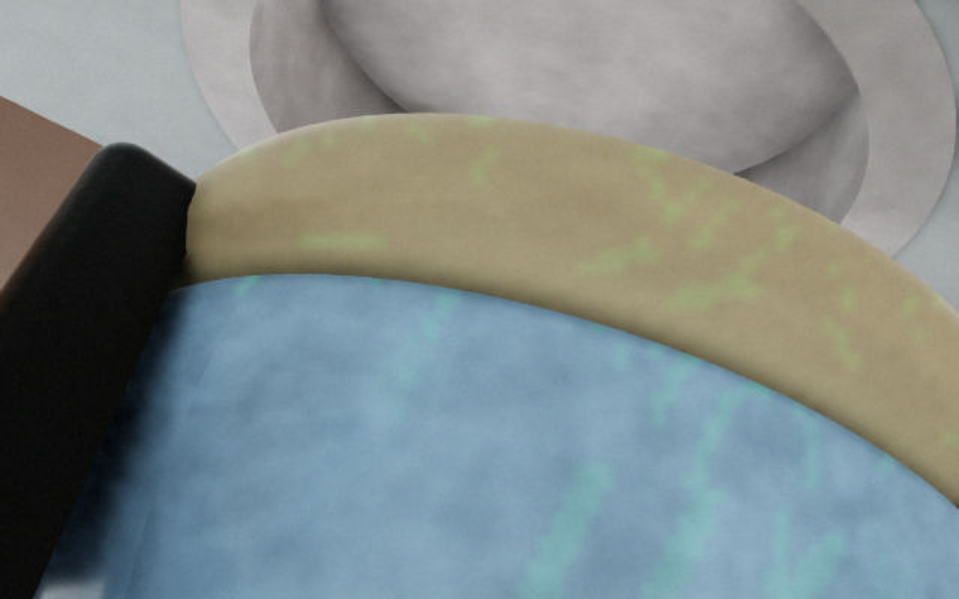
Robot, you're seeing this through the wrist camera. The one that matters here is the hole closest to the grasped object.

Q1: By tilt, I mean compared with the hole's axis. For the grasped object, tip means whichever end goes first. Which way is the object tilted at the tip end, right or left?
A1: Right
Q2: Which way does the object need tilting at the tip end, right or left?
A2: Left
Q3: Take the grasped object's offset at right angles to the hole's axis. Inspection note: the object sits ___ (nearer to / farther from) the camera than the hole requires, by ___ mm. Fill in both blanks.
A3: Nearer to, 17.8 mm
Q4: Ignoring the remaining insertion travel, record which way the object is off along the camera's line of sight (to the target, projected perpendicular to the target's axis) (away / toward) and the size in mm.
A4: Toward, 17.8 mm
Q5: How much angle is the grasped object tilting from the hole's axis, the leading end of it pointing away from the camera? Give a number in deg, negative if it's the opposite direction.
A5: 5
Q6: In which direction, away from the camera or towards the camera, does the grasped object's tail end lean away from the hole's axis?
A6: Towards
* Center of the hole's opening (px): [542, 145]
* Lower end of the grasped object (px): [559, 404]
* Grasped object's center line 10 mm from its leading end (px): [524, 524]
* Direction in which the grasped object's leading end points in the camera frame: [0.29, -0.80, 0.53]
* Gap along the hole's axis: 3.63 cm
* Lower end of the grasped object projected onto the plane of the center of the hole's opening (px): [641, 50]
